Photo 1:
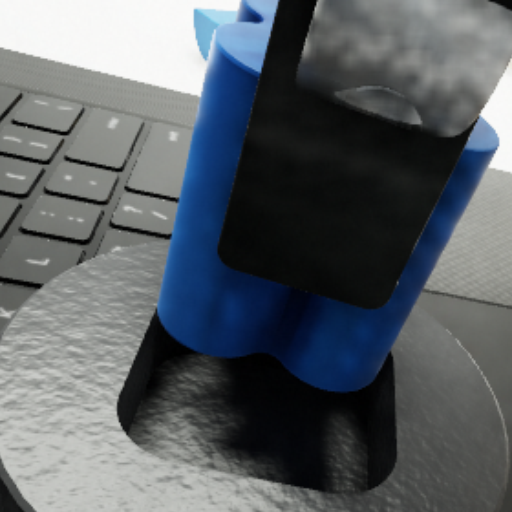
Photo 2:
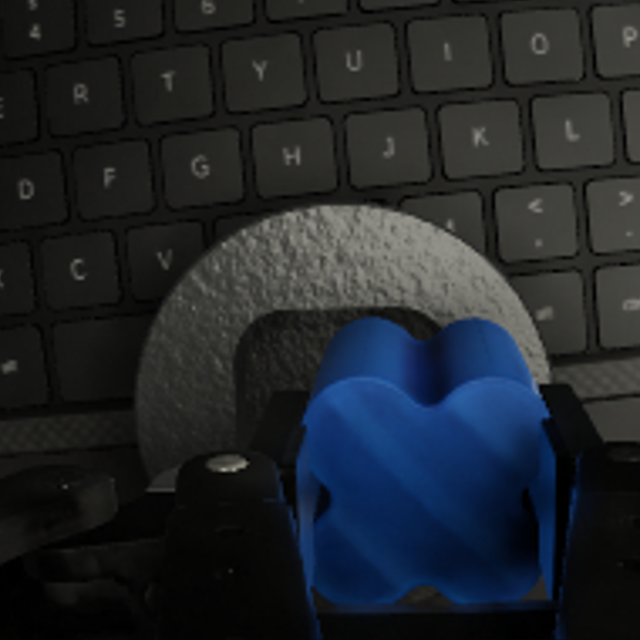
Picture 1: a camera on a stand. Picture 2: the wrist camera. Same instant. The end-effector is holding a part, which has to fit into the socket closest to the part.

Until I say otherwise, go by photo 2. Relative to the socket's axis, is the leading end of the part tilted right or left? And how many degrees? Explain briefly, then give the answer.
Leading end at (421, 415)
30 mm back along its center line: (425, 471)
If it were straight, that would be at (428, 456)
The difference has a component of 2.7 px left
At about 6.61 px/mm, that's 2.7 / 6.61 = 0.4 mm
Its back end leans asin(0.4 / 30) = 1° that way, so its leading end points right
Answer: 1° right
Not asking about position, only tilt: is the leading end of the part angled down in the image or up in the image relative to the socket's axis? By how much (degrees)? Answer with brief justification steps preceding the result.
Leading end at (421, 415)
30 mm back along its center line: (425, 471)
If it were straight, that would be at (428, 456)
The difference has a component of 15.4 px down in the image
At about 6.37 px/mm, that's 15.4 / 6.37 = 2.4 mm
Its back end leans asin(2.4 / 30) = 5° that way, so its leading end points up in the image
Answer: 5° up
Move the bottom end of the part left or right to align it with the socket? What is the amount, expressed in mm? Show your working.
Leading end at (421, 415), socket at (343, 417)
Gap along the axis ≈ 3.9 mm
Pushed straight in, it lands at (420, 410)
Its miss has a component of 77.7 px right
Scale that way ≈ 5.45 px/mm
Offset = 77.7 / 5.45 = 14.3 mm
Answer: 14.3 mm left
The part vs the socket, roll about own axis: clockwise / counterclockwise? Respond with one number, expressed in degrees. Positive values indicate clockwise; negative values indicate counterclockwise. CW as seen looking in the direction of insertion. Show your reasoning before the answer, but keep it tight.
Across its leading end, its midline runs from (323, 414) to (519, 414)
Matched to the socket, that would run from (323, 416) to (519, 412)
So it's rolled about 1° clockwise
Answer: +1
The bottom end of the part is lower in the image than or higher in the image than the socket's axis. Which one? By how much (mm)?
1.3 mm higher
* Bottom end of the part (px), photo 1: (279, 302)
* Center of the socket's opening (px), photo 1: (270, 377)
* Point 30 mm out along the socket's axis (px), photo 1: (313, 207)
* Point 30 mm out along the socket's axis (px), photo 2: (335, 458)
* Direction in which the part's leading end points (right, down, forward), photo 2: [0.00, -0.18, 0.98]
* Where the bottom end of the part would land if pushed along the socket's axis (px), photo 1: (274, 320)
